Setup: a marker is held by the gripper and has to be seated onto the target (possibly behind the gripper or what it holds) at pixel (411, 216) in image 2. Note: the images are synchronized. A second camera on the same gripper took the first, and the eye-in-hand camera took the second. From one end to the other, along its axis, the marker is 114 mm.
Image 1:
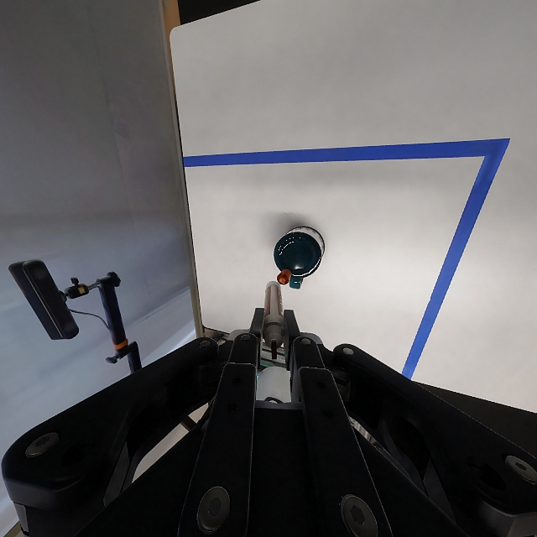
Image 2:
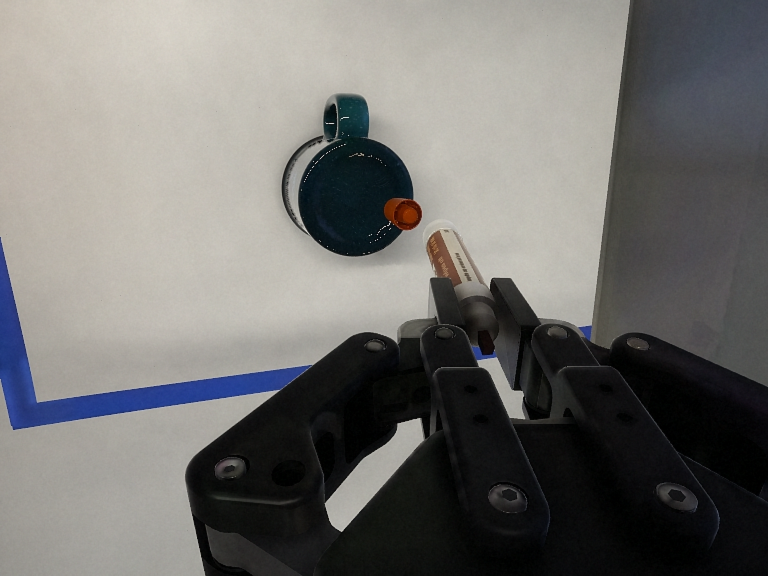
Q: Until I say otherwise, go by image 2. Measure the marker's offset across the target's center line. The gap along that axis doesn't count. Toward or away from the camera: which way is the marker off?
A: Away from the camera
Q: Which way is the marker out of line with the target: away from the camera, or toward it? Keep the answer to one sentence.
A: It is out of line away from the camera.
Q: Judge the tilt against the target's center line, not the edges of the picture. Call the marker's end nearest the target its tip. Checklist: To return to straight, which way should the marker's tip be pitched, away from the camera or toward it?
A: The tip should be pitched 13° toward the camera.
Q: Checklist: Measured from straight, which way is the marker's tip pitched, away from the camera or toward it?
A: The tip is pitched 13° away from the camera.
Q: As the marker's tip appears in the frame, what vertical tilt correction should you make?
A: Tip tilted down
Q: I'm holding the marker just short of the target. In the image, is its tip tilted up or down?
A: Up
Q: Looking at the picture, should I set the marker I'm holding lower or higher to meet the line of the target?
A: higher
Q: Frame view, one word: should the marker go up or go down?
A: up
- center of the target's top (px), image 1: (282, 280)
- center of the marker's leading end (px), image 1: (273, 288)
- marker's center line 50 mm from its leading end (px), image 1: (273, 306)
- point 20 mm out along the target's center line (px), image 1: (278, 286)
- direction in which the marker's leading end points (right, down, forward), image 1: [0.02, -0.22, 0.97]
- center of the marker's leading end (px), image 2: (440, 236)
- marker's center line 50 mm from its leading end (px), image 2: (455, 272)
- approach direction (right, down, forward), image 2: [-0.30, -0.27, 0.91]
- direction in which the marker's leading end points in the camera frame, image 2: [-0.02, -0.39, 0.92]
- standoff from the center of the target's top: 37.3 mm
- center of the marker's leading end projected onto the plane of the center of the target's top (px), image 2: (413, 224)
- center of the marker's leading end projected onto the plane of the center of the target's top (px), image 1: (281, 276)
